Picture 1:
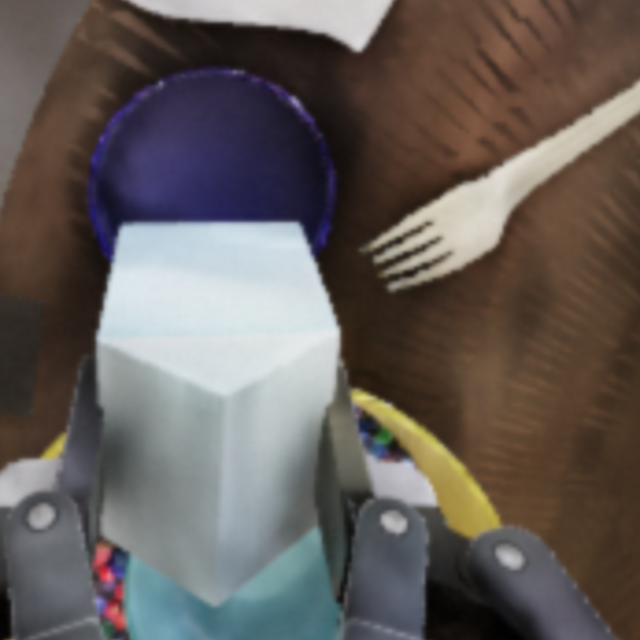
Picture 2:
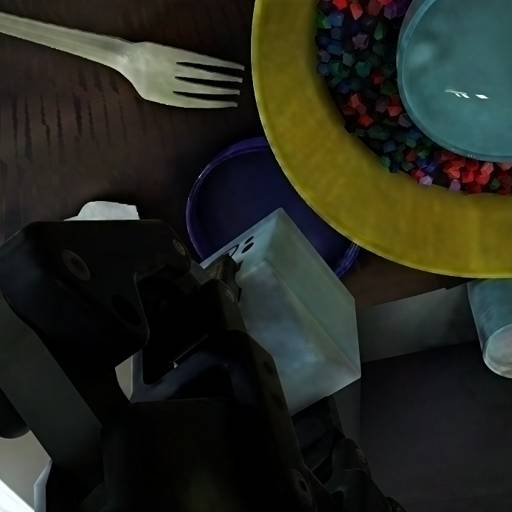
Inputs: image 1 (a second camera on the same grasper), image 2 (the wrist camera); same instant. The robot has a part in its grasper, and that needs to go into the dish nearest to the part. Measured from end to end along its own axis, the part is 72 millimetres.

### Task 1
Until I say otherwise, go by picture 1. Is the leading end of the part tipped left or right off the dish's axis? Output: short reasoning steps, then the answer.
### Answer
Leading end at (208, 304)
50 mm back along its center line: (221, 428)
If it were straight, that would be at (182, 387)
The difference has a component of 37.3 px right
At about 4.71 px/mm, that's 37.3 / 4.71 = 7.9 mm
Its back end leans asin(7.9 / 50) = 9° that way, so its leading end points left
Final answer: left

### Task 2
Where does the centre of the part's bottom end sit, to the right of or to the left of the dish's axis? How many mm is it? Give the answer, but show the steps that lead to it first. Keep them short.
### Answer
Leading end at (208, 304), dish at (209, 194)
Gap along the axis ≈ 68.7 mm
Pushed straight in, it lands at (228, 239)
Its miss has a component of 18.2 px right
Scale that way ≈ 2.71 px/mm
Offset = 18.2 / 2.71 = 6.7 mm
Final answer: 6.7 mm right

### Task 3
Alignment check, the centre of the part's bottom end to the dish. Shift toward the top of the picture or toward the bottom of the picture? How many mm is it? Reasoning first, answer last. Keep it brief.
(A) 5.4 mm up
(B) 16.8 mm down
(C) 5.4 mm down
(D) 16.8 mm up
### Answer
Leading end at (208, 304), dish at (209, 194)
Gap along the axis ≈ 68.7 mm
Pushed straight in, it lands at (228, 239)
Its miss has a component of 44.8 px toward the bottom of the picture
Scale that way ≈ 2.66 px/mm
Offset = 44.8 / 2.66 = 16.8 mm
Final answer: D

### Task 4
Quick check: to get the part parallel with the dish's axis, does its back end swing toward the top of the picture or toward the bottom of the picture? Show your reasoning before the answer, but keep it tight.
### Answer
Leading end at (208, 304)
50 mm back along its center line: (221, 428)
If it were straight, that would be at (182, 387)
The difference has a component of 44.4 px toward the bottom of the picture
At about 4.46 px/mm, that's 44.4 / 4.46 = 10.0 mm
Its back end leans asin(10.0 / 50) = 12° that way, so its leading end points toward the top of the picture
Final answer: up
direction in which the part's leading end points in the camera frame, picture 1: [-0.10, -0.33, 0.94]
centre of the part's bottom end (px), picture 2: (267, 286)
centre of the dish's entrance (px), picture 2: (272, 228)
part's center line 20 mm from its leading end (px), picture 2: (261, 308)
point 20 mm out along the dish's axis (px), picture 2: (266, 250)
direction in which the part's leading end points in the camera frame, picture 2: [0.10, -0.35, 0.93]
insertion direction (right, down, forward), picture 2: [0.15, -0.57, 0.81]
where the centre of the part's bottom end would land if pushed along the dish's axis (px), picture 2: (288, 202)
